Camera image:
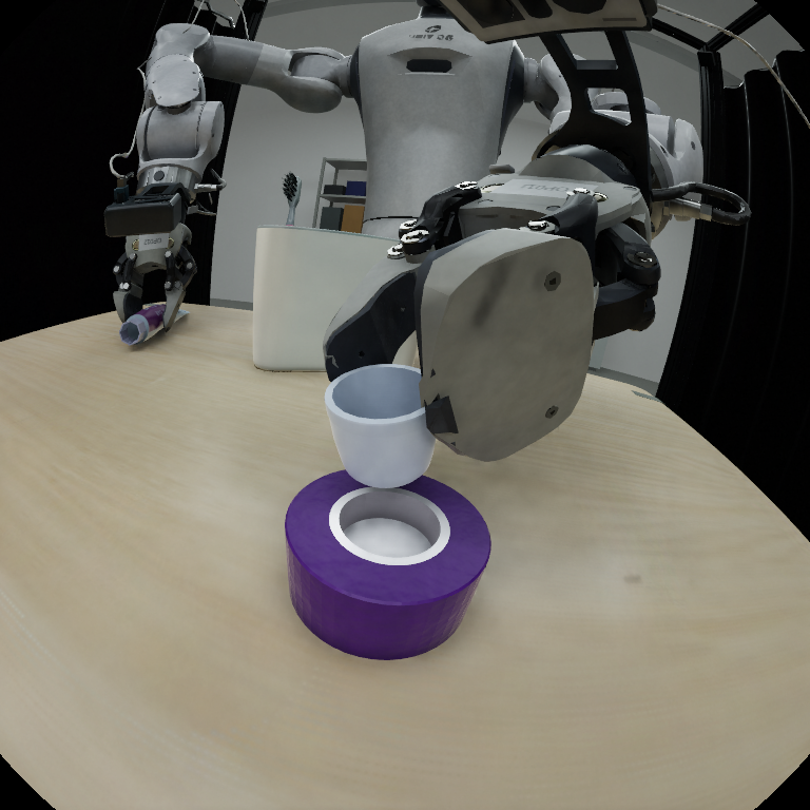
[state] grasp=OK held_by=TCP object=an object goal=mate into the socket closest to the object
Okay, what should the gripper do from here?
Tilt the object's rear end 9° to the right and 12° away from the viewer, pivoting on its bottom. Move the object 4 mm to the right and 11 mm toward the viewer. Then guide it straight in.
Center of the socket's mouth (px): x=390, y=521
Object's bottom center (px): x=387, y=459
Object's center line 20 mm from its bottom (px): x=383, y=399
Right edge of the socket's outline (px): x=440, y=528
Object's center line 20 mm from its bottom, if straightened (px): x=397, y=393
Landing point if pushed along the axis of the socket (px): x=381, y=497
